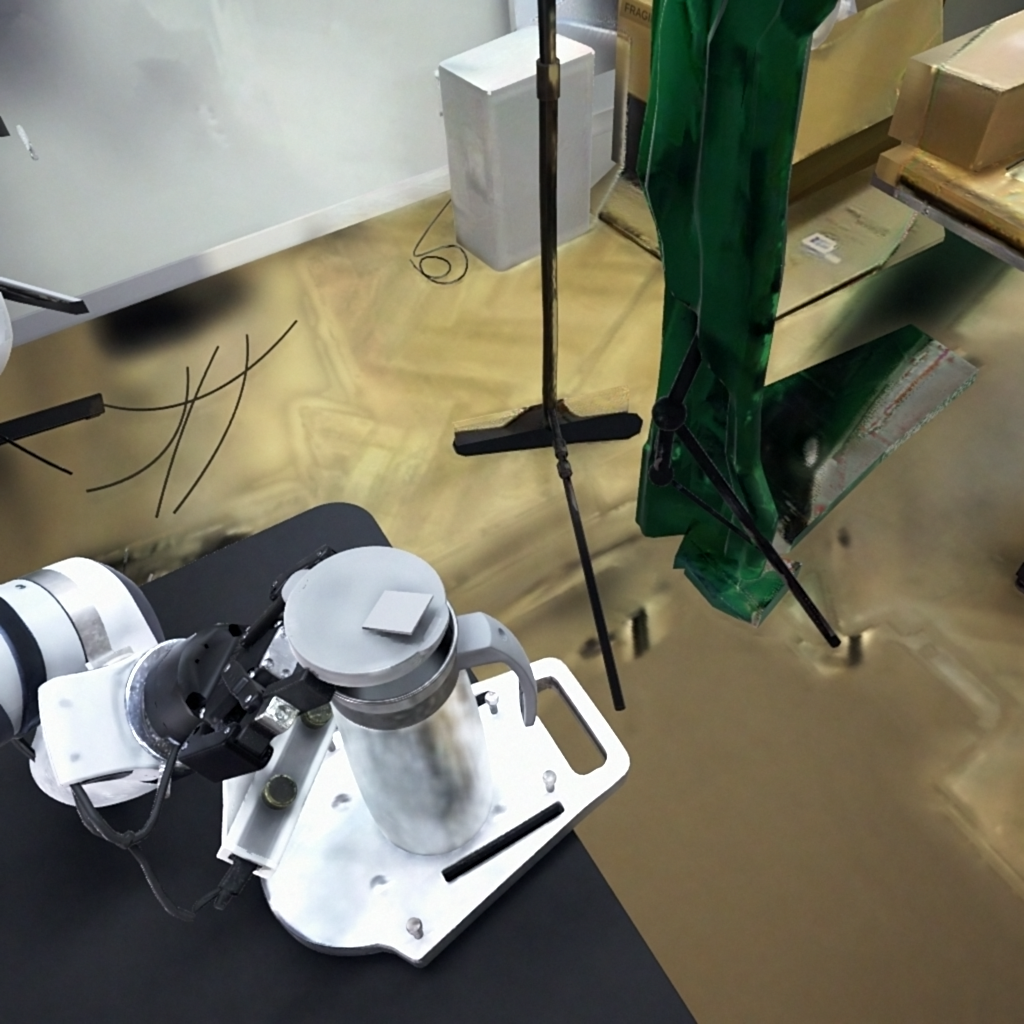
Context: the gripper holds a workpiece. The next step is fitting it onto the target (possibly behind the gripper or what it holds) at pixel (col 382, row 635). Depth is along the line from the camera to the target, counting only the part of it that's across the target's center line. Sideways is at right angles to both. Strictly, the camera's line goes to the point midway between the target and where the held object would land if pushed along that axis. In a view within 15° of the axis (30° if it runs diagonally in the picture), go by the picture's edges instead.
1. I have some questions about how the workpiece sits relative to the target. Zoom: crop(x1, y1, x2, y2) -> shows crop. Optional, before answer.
crop(190, 500, 540, 850)
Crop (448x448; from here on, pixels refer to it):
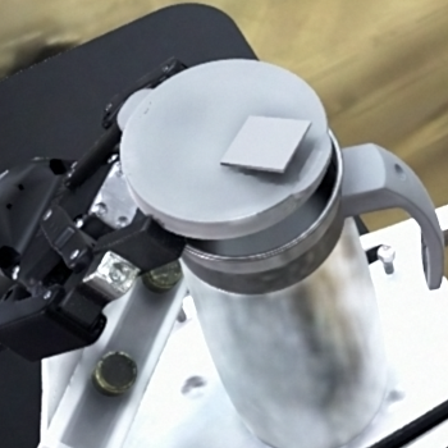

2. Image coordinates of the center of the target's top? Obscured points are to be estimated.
[246, 173]

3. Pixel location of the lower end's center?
[228, 153]

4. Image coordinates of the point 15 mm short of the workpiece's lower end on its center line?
[223, 131]

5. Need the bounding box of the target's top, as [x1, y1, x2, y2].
[150, 94, 342, 261]

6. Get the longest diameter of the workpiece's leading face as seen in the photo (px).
208

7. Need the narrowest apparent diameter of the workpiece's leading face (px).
160

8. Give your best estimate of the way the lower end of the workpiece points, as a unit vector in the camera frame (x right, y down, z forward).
[0.02, 0.70, 0.72]

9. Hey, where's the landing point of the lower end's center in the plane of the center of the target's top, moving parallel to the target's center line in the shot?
[233, 166]

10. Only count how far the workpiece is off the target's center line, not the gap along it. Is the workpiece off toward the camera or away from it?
away

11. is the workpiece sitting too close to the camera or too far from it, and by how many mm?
too far from the camera, 5.7 mm

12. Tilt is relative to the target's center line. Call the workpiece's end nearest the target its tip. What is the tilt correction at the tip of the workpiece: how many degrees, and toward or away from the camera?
4° away from the camera

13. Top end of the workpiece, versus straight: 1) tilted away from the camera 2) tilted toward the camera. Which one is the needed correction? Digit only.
2
